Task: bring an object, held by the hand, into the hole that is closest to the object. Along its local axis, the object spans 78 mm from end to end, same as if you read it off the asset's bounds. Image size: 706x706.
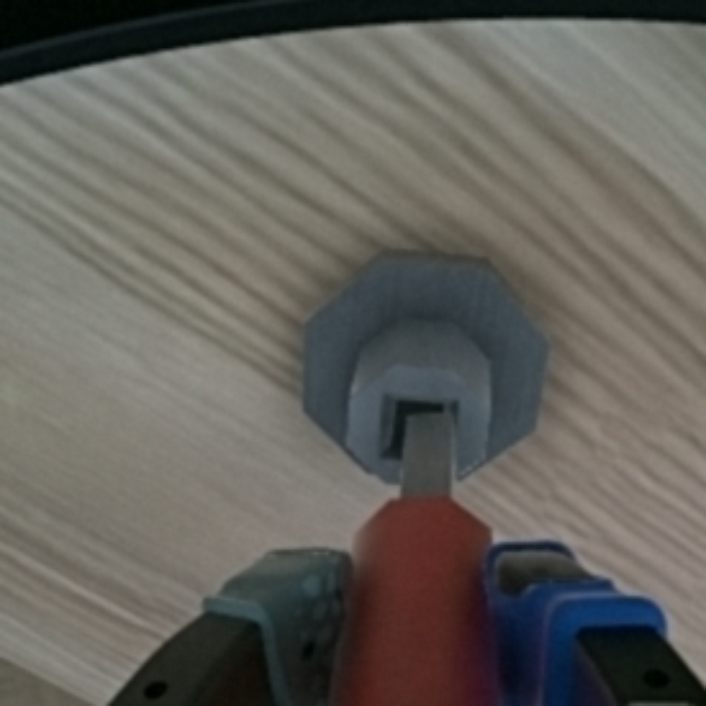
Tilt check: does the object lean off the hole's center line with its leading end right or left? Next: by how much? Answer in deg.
Left, 0.2 degrees
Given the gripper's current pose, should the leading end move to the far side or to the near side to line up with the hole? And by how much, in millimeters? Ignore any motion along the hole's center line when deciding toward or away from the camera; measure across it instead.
Far side, 2 mm
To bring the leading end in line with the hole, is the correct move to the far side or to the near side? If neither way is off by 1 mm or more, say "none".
Far side
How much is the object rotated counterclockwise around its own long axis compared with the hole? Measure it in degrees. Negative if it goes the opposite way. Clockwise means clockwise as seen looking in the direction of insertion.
8.9
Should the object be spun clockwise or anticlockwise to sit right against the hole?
clockwise
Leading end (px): (432, 428)
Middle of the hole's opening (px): (417, 429)
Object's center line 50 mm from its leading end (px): (420, 626)
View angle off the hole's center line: 29.8 degrees
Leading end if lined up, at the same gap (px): (417, 435)
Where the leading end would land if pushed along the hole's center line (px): (432, 422)
